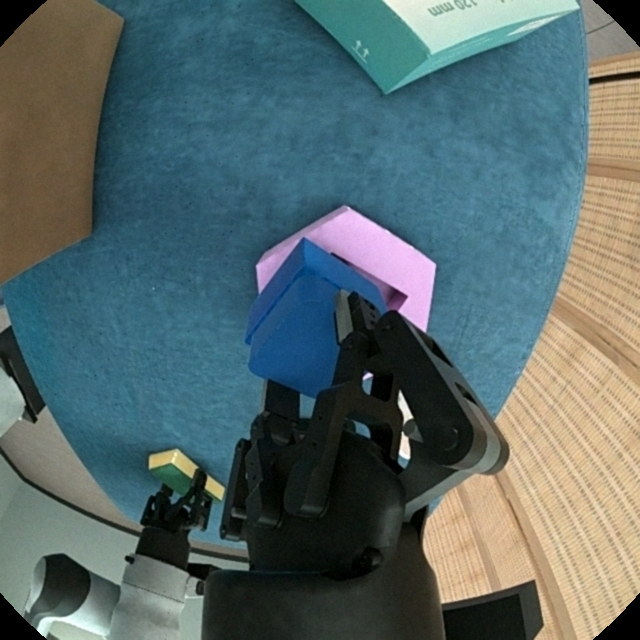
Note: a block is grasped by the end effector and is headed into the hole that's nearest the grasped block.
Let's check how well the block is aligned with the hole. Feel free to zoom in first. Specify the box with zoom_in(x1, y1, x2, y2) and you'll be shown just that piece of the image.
zoom_in(140, 110, 430, 400)
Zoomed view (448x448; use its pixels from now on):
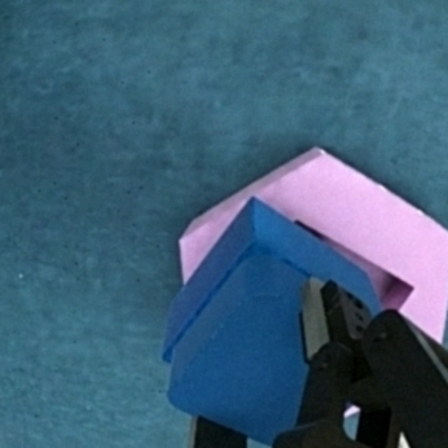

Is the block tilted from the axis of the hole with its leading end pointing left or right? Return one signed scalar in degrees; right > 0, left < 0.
-2

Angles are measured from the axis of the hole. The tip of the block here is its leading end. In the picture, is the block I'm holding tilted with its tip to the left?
Yes

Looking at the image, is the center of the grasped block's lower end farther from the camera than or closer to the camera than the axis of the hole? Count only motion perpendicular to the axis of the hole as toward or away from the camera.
closer

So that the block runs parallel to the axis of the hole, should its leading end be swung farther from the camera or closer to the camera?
farther

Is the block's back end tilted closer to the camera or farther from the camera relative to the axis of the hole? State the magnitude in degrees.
12 deg farther

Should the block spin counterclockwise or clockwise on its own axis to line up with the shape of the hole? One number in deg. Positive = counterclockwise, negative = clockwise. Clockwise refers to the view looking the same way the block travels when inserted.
+8

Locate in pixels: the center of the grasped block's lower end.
[268, 288]

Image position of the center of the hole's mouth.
[321, 312]

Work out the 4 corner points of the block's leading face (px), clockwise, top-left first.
[252, 194], [368, 273], [281, 360], [170, 303]

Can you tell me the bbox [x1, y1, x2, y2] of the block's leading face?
[170, 194, 368, 360]

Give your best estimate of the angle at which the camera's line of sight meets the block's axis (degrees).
35

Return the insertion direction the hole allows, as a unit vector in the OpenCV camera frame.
[-0.01, -0.46, 0.89]

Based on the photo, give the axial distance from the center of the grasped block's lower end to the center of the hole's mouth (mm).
15.8

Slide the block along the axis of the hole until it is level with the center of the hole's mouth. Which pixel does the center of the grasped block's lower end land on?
[269, 275]

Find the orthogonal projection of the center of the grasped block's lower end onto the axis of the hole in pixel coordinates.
[324, 326]
